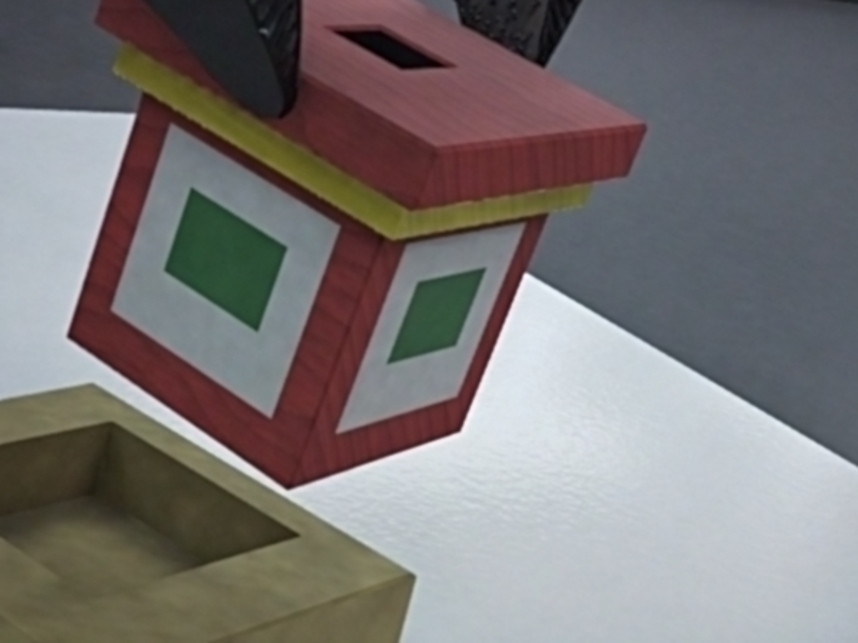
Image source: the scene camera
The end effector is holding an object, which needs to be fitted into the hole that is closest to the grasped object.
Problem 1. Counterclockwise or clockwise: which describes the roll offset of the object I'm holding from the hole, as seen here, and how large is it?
Counterclockwise, 4°.
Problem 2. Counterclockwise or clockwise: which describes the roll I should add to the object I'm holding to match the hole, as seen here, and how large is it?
Clockwise, 4°.
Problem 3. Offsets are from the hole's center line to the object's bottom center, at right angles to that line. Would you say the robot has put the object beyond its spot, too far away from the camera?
No
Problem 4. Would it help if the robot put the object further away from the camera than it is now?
Yes
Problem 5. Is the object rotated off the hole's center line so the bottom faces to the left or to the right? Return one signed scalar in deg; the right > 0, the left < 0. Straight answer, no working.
-6
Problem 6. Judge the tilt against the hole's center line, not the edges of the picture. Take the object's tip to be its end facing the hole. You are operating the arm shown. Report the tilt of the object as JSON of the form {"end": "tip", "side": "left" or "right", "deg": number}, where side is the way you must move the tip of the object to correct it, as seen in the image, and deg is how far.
{"end": "tip", "side": "right", "deg": 6}
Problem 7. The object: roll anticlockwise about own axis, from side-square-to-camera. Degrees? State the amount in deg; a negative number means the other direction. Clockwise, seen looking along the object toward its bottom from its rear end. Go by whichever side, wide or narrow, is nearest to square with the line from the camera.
-32
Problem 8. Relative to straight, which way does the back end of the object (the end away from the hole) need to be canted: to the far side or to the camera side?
Far side
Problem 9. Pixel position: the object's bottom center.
x=268, y=387
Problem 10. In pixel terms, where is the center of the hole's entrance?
x=103, y=501
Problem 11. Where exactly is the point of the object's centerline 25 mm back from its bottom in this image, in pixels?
x=311, y=267
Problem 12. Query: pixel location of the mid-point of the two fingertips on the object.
x=379, y=189
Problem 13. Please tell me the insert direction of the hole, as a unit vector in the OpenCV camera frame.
[-0.24, 0.92, 0.31]
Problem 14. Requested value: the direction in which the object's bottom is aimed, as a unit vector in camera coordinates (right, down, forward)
[-0.34, 0.87, 0.35]
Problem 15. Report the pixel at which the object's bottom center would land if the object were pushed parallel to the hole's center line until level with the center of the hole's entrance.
x=227, y=562
